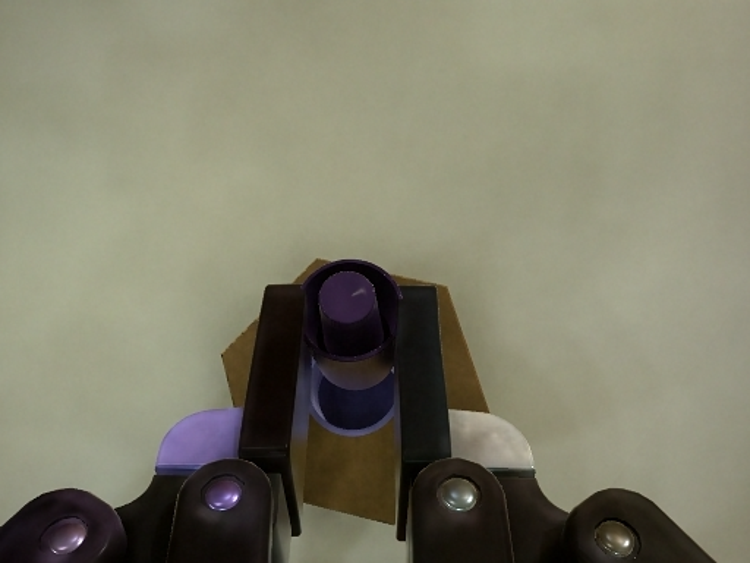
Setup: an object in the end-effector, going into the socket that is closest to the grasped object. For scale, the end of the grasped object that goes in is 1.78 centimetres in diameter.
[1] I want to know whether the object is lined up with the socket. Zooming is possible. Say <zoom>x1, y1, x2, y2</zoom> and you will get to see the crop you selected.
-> <zoom>240, 260, 450, 470</zoom>
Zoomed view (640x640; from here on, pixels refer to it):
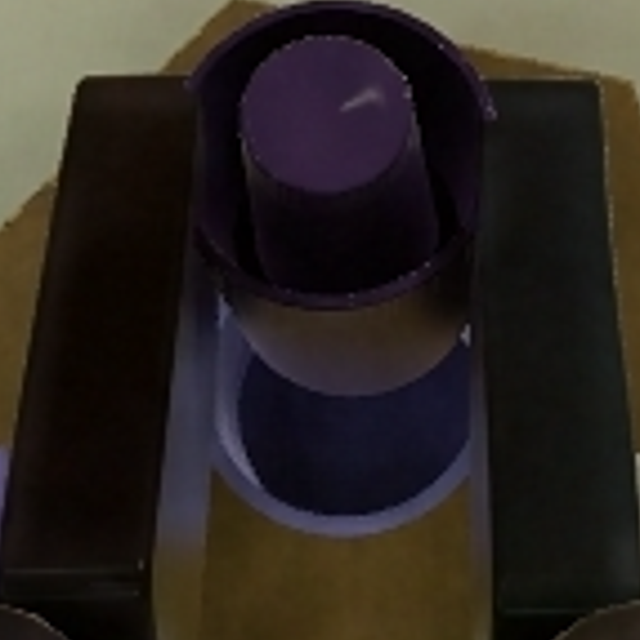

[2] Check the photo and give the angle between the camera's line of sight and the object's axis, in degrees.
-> 19

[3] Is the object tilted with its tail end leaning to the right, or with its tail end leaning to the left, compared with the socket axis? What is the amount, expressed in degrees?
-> 1° right

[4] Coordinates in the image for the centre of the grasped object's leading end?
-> (354, 279)

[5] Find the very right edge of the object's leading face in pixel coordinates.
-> (478, 279)

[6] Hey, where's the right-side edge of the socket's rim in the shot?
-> (481, 378)

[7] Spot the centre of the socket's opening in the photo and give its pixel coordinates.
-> (344, 379)

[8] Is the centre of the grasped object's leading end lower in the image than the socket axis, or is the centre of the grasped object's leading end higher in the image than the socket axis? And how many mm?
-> 4.3 mm higher

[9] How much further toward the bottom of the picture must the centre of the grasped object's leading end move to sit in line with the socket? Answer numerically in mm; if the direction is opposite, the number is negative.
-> +4.3

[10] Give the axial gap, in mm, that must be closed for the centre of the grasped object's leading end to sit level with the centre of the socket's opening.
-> Can't tell exactly when looking along the axis: about 0 to 17 mm. A side view would settle it.

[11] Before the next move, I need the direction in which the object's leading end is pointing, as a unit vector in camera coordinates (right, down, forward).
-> [0.03, 0.40, 0.92]

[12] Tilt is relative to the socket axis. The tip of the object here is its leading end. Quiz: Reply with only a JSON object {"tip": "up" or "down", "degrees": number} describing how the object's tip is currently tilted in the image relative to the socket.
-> {"tip": "down", "degrees": 8}

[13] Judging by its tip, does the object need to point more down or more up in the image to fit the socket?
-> up

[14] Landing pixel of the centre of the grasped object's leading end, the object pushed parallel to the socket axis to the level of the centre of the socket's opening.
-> (369, 318)

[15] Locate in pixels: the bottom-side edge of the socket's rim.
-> (343, 517)

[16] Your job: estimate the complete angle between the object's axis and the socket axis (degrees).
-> 8
